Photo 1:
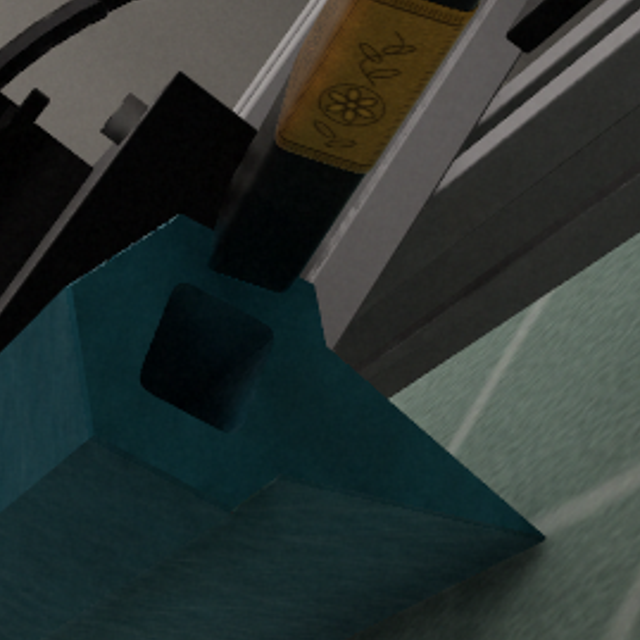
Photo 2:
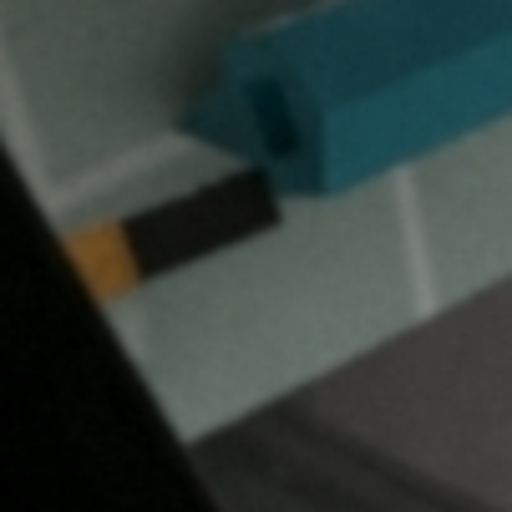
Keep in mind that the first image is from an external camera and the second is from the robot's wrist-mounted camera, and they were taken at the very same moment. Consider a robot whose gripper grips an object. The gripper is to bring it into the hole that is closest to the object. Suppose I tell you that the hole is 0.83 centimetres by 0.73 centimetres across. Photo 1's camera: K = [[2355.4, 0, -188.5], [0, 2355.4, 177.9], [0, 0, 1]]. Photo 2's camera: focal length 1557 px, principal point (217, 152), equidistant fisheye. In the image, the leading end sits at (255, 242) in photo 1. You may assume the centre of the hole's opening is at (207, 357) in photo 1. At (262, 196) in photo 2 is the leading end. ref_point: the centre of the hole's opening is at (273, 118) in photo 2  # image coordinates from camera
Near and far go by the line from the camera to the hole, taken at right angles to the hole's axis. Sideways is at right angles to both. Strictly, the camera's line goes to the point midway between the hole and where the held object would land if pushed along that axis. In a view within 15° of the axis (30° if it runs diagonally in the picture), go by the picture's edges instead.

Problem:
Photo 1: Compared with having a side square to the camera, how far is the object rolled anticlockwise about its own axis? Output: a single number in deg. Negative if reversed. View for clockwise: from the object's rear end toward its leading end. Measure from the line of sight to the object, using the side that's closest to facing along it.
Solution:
14
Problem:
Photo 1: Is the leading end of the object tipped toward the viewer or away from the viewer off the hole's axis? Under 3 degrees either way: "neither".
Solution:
away
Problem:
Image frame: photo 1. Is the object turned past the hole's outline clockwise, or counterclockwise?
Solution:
counterclockwise
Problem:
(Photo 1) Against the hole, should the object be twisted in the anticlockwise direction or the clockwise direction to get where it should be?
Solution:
clockwise
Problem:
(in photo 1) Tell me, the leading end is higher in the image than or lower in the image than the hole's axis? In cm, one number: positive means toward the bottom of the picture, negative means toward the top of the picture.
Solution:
-0.35
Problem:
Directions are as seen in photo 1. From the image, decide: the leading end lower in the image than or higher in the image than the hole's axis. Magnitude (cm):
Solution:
higher, 0.35 cm
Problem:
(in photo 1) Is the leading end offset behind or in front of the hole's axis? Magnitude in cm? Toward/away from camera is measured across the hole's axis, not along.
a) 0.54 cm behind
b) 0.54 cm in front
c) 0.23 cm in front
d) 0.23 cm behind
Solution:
a
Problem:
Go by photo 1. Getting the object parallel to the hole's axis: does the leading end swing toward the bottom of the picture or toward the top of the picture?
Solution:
up
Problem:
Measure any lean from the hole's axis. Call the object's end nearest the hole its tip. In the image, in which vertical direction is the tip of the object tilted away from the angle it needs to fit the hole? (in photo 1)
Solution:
Down
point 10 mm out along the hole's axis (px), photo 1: (276, 300)
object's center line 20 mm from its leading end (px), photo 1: (343, 95)
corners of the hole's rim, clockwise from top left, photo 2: (242, 81), (277, 76), (306, 157), (269, 159)
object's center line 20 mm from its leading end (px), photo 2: (94, 264)
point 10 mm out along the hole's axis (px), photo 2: (186, 155)
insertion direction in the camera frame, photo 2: [0.83, -0.36, 0.43]
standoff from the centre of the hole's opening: 0.44 cm
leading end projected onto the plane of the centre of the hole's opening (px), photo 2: (299, 179)
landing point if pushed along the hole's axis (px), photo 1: (226, 268)
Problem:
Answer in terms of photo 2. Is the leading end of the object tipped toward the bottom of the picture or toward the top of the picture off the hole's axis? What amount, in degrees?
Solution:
down, 2 degrees
